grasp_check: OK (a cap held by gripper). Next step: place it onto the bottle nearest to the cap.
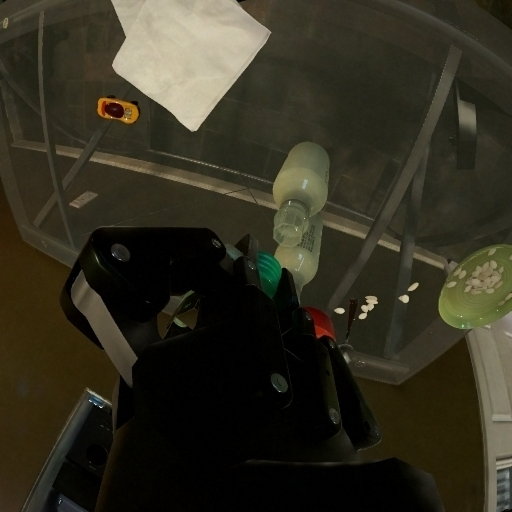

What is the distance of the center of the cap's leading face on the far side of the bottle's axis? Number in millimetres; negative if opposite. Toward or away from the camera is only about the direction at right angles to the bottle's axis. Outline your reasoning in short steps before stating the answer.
Leading end at [260, 267], bottle at [287, 235]
Gap along the axis ≈ 31.7 mm
Pushed straight on, it lands at [272, 236]
Its miss has a component of 5.9 px away from the camera
Scale that way ≈ 1.21 px/mm
Offset = 5.9 / 1.21 = 4.9 mm
=> 4.9
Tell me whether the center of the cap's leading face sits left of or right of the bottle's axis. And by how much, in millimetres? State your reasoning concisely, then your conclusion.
Leading end at [260, 267], bottle at [287, 235]
Gap along the axis ≈ 31.7 mm
Pushed straight on, it lands at [272, 236]
Its miss has a component of 14.2 px left
Scale that way ≈ 1.5 px/mm
Offset = 14.2 / 1.5 = 9.5 mm
=> 9.5 mm left
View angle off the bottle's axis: 36 deg
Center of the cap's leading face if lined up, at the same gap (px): [278, 266]
